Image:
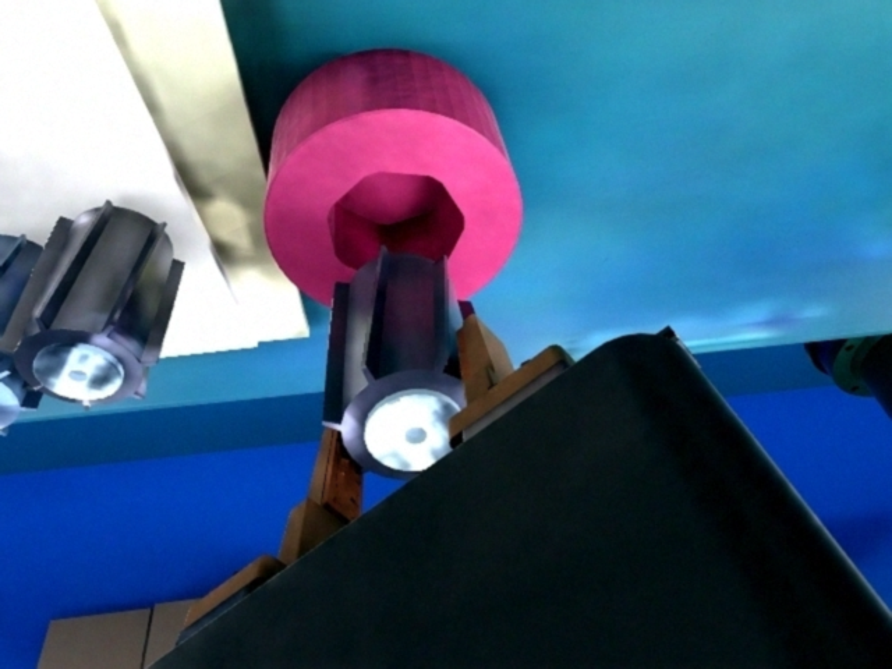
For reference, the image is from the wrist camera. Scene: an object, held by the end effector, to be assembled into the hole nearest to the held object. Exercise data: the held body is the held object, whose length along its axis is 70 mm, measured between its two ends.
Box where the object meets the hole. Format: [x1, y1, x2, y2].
[80, 90, 600, 610]
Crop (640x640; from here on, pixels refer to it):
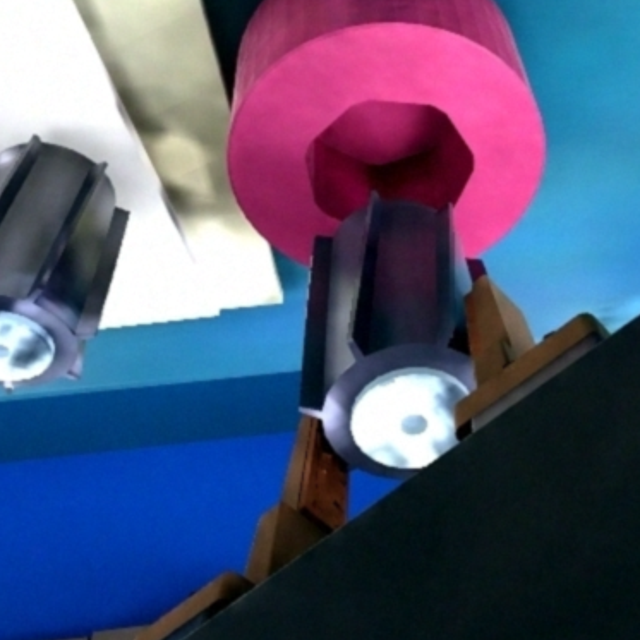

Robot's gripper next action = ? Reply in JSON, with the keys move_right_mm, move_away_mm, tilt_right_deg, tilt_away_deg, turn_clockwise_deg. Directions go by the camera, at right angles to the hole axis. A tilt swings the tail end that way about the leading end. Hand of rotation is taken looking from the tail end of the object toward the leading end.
{"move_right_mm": 1.2, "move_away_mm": -13.3, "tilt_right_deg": 0, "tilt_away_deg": 13, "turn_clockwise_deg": 0}

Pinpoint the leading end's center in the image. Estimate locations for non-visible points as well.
[395, 260]

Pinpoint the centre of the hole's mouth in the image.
[390, 171]

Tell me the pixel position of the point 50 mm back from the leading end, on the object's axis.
[407, 368]

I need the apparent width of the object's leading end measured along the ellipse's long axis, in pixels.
137 px

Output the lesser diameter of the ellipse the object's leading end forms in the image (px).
117 px

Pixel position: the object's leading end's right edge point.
[463, 253]

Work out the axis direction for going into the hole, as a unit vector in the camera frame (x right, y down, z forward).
[-0.12, -0.72, 0.68]

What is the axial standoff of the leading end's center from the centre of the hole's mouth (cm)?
2.46 cm

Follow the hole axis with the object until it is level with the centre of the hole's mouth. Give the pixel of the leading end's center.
[389, 206]
